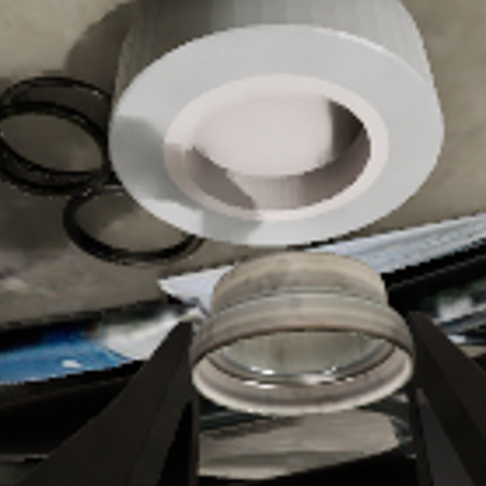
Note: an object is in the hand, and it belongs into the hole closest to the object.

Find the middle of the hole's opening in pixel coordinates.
(276, 156)

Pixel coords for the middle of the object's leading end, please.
(298, 296)

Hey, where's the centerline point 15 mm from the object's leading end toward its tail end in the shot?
(302, 366)

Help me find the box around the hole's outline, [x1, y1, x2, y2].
[181, 89, 370, 211]

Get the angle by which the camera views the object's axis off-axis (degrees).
61°

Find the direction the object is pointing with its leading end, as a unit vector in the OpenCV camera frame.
[-0.05, -0.75, 0.66]

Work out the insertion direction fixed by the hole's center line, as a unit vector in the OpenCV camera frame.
[-0.06, -0.75, 0.65]

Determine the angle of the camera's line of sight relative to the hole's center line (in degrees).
50°

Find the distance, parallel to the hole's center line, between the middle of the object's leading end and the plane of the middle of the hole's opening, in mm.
31.5 mm

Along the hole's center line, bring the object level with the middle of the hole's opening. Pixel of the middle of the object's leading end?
(289, 170)

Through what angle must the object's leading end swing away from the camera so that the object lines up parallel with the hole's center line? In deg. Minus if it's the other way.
-1

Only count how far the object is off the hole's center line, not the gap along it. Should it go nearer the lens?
Yes
